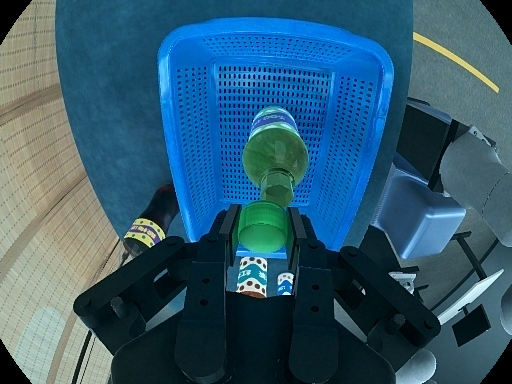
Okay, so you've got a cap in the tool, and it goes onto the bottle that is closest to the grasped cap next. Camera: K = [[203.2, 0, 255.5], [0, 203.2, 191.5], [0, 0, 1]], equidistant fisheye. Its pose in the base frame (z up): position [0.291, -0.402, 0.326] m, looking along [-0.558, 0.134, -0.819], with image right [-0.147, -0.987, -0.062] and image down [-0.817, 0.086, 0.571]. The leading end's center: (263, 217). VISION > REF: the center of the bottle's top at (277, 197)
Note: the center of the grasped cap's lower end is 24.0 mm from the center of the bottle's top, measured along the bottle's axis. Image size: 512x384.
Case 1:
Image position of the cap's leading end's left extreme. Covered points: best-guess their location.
(240, 217)
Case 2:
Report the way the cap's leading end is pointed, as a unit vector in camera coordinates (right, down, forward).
[0.07, -0.62, 0.78]
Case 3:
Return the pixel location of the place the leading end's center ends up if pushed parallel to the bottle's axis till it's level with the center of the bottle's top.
(264, 196)
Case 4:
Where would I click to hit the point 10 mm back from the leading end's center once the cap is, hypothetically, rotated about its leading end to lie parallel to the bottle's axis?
(263, 228)
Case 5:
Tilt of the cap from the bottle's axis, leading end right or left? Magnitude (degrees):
1° right
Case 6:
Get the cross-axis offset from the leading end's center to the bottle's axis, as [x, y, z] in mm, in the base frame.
[-1.8, -9.2, 0.0]
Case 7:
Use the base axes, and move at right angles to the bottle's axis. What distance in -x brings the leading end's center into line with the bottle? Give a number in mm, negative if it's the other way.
+1.8
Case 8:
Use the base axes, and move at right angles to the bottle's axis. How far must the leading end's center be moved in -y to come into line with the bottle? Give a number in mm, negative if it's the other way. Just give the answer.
+9.2
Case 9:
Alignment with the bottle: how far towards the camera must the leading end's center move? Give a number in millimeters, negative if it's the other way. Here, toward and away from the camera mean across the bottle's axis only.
-0.9
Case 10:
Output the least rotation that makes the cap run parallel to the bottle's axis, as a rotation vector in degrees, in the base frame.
[1, 3, 0]
